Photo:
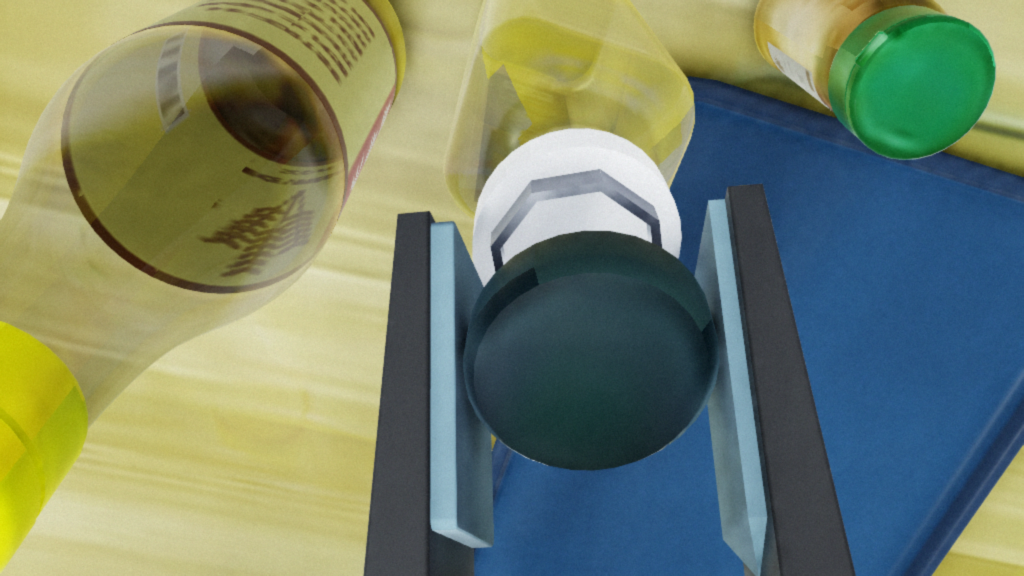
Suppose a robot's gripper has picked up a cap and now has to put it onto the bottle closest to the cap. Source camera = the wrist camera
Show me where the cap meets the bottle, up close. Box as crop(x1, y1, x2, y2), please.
crop(380, 80, 790, 490)
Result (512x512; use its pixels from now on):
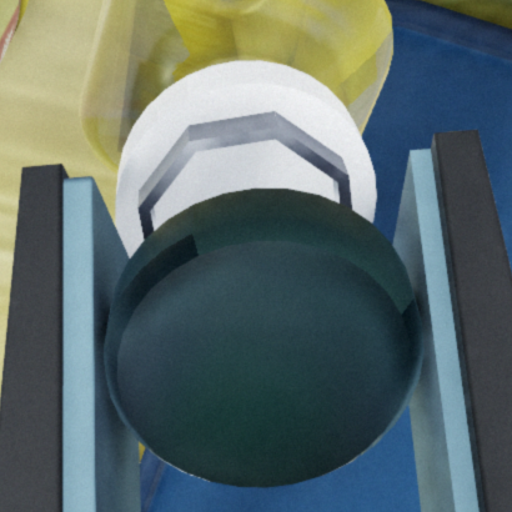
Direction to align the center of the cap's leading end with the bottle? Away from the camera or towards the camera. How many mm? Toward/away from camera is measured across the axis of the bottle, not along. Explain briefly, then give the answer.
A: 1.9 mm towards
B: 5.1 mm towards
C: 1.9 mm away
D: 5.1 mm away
Leading end at (260, 325), bottle at (248, 231)
Gap along the axis ≈ 19.0 mm
Pushed straight on, it lands at (249, 246)
Its miss has a component of 14.4 px away from the camera
Scale that way ≈ 7.47 px/mm
Offset = 14.4 / 7.47 = 1.9 mm
So: A
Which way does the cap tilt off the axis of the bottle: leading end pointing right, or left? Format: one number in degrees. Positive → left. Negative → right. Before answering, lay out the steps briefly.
Leading end at (260, 325)
10 mm back along its center line: (261, 377)
If it were straight, that would be at (268, 377)
The difference has a component of 6.2 px left
At about 10.34 px/mm, that's 6.2 / 10.34 = 0.6 mm
Its tail end leans asin(0.6 / 10) = 3° that way, so its leading end points right
So: -3
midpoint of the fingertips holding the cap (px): (253, 215)
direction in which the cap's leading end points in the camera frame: [0.07, -0.45, 0.89]
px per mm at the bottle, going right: 8.4
